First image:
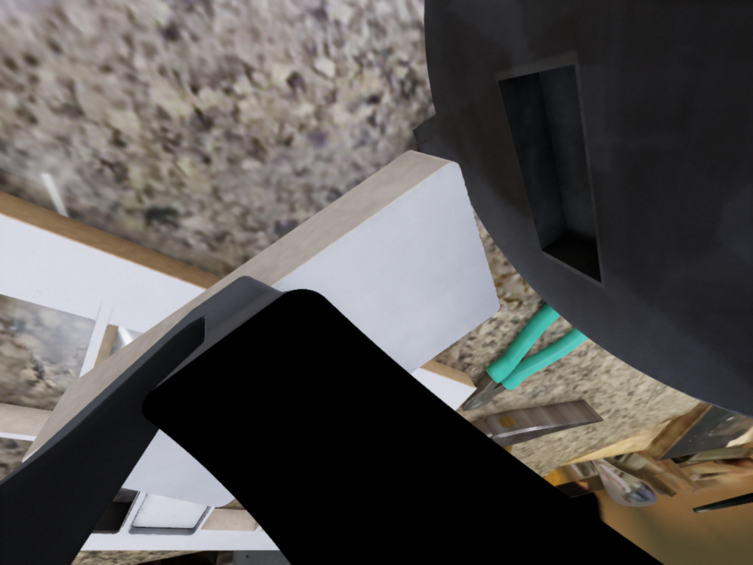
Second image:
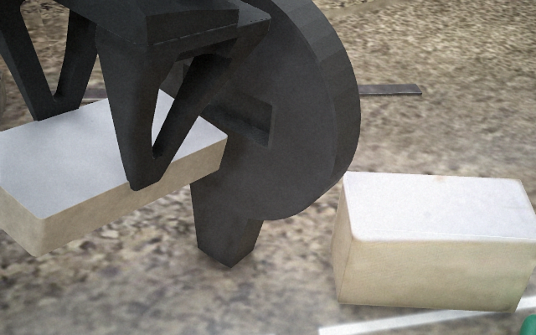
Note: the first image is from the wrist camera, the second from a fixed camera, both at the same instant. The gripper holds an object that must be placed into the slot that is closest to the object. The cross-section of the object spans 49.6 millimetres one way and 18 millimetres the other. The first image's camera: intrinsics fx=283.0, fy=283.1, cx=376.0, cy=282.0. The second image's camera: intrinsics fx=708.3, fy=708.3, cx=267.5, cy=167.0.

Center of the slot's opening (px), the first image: (552, 187)
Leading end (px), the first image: (462, 236)
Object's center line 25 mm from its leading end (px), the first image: (387, 289)
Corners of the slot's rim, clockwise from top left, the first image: (497, 80), (574, 64), (601, 283), (541, 250)
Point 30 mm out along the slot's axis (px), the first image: (453, 249)
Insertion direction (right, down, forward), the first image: [0.84, -0.53, -0.10]
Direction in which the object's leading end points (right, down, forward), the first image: [0.82, -0.57, 0.02]
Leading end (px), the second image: (186, 125)
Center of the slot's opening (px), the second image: (224, 105)
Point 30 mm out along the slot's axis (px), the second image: (182, 128)
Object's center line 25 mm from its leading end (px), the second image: (147, 140)
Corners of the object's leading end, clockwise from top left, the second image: (152, 83), (230, 136), (220, 168), (146, 115)
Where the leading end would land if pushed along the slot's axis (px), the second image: (222, 105)
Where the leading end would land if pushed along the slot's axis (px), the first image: (549, 182)
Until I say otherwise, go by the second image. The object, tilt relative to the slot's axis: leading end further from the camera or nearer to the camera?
Further
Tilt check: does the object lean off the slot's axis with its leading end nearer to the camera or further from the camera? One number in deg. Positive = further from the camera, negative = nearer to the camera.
+4.6
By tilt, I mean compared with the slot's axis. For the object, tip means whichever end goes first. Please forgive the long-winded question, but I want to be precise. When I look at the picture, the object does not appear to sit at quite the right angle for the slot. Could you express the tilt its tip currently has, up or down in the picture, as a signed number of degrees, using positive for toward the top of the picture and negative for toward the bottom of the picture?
-5.7°
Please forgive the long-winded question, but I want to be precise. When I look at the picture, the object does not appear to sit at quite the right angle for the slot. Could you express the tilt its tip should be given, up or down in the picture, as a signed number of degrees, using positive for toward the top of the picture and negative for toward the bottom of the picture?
+5.7°
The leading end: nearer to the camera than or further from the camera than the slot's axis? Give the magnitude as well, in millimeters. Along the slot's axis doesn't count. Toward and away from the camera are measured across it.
1.6 mm further
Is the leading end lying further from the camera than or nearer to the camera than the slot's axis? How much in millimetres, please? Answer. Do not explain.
1.6 mm further
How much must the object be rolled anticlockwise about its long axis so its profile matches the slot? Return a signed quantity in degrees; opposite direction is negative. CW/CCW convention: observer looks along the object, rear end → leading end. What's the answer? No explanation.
+6.8
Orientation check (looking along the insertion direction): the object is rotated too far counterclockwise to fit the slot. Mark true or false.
False
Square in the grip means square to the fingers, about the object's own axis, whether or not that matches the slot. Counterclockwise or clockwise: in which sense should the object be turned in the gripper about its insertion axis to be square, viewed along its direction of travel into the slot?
Counterclockwise
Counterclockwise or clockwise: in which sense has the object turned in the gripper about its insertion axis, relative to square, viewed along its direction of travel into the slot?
Clockwise
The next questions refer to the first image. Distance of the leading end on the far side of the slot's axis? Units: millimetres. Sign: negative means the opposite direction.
-0.2
